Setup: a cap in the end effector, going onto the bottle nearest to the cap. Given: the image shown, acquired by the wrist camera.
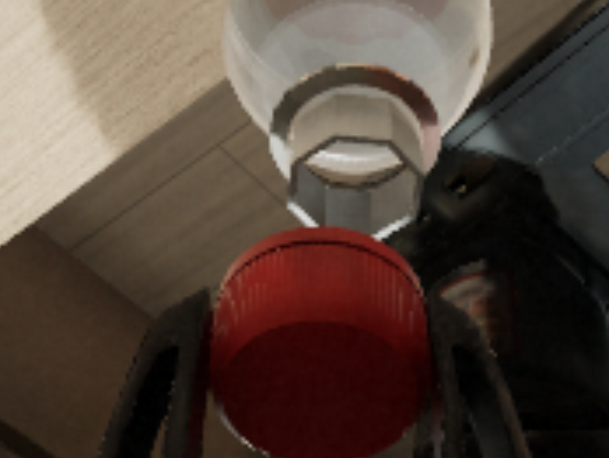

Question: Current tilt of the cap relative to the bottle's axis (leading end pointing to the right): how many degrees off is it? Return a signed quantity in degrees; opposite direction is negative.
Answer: -1
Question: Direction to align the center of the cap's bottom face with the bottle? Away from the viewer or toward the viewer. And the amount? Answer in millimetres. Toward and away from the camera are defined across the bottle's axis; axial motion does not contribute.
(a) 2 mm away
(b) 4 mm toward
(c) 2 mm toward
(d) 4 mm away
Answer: d
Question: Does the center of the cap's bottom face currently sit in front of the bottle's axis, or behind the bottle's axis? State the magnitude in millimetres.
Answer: 4 mm in front
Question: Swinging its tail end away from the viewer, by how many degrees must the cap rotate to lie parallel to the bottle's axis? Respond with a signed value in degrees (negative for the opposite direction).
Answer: +4
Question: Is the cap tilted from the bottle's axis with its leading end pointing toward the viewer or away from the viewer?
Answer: away
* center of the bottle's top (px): x=354, y=190
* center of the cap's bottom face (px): x=321, y=310
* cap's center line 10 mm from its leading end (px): x=319, y=358
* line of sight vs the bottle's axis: 38°
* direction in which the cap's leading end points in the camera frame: [0.01, -0.45, 0.89]
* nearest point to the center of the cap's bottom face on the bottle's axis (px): x=353, y=330
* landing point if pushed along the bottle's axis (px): x=327, y=172
